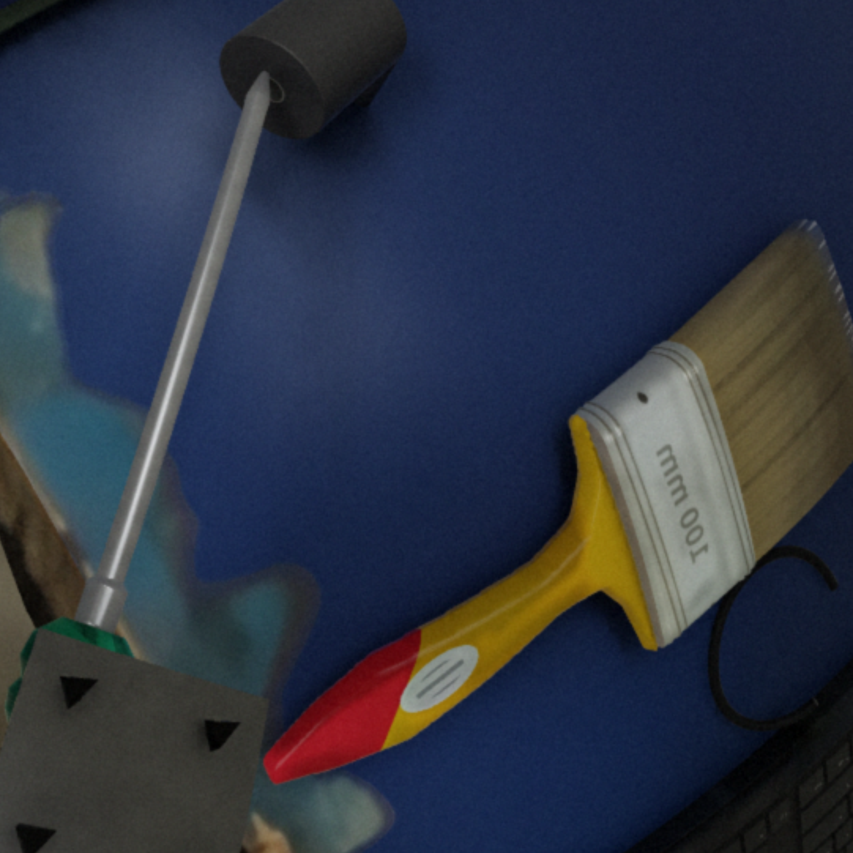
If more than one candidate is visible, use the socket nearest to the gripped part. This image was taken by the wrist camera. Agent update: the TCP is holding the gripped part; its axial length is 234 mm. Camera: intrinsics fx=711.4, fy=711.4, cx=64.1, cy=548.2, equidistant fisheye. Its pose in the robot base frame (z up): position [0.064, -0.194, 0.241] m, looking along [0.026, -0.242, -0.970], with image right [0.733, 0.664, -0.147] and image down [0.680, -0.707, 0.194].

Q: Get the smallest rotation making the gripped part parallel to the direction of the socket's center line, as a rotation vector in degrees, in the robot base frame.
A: [3, -6, -23]
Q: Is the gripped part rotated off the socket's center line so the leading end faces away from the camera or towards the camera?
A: away
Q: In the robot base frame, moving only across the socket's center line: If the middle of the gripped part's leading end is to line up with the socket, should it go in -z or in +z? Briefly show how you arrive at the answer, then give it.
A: Move right ≈ 4.2 mm, along [0.97, -0.06, -0.25]
Move away from the camera ≈ 6.6 mm, along [-0.26, -0.25, -0.94]
z: 4.2 × -0.25 + 6.6 × -0.94 = -7.3 mm
So: -z
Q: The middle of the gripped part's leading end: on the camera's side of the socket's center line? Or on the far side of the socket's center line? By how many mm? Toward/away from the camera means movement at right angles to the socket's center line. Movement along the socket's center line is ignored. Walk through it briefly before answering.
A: Leading end at (265, 72), socket at (270, 88)
Gap along the axis ≈ 2.5 mm
Pushed straight in, it lands at (270, 68)
Its miss has a component of 14.2 px towards the camera
Scale that way ≈ 2.16 px/mm
Offset = 14.2 / 2.16 = 6.6 mm
So: camera's side, 6.6 mm
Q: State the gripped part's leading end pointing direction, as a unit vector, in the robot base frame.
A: [-0.41, 0.87, -0.29]
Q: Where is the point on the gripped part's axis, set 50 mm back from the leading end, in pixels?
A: (223, 211)
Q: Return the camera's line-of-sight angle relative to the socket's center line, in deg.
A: 51°
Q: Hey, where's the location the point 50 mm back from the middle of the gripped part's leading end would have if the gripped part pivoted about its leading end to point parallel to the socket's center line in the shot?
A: (146, 174)
